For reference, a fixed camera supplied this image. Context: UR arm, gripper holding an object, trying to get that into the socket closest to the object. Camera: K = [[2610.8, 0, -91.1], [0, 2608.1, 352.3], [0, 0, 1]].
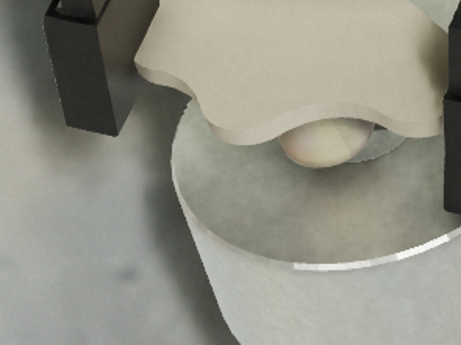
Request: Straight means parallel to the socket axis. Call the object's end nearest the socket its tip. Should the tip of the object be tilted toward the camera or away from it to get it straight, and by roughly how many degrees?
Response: Toward the camera, 3°

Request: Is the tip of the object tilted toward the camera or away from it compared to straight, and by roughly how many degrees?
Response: Away from the camera, 3°

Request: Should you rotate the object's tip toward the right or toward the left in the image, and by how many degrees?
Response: Toward the left, 3°

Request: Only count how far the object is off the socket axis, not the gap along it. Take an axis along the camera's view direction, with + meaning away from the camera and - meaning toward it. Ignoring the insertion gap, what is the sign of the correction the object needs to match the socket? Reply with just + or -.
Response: +

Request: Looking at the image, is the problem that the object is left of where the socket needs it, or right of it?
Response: It's left of it.

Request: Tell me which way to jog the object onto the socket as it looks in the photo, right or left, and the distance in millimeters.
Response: Right, 4 millimeters

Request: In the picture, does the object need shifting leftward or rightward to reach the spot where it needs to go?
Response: It needs shifting rightward.
